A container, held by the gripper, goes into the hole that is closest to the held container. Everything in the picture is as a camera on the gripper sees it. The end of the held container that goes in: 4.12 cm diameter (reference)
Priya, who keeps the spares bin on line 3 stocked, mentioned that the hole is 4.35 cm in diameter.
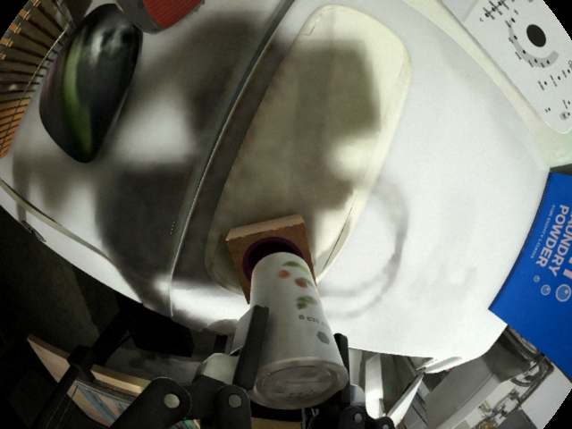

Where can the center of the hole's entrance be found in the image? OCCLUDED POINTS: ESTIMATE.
(273, 265)
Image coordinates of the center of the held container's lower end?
(281, 278)
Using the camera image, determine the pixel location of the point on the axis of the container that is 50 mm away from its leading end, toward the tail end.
(288, 328)
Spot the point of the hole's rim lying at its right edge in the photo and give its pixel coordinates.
(299, 263)
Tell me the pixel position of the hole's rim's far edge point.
(275, 287)
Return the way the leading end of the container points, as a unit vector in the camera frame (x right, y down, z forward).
[-0.09, -0.29, 0.95]
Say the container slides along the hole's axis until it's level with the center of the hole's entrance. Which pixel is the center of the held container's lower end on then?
(279, 259)
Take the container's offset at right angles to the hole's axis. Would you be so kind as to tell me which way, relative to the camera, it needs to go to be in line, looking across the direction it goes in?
Away from the camera
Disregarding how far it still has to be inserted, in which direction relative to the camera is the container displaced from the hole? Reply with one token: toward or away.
toward
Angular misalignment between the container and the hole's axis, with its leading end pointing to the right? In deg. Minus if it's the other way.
-1
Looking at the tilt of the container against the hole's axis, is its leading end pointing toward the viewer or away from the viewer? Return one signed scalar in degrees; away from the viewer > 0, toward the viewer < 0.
-3
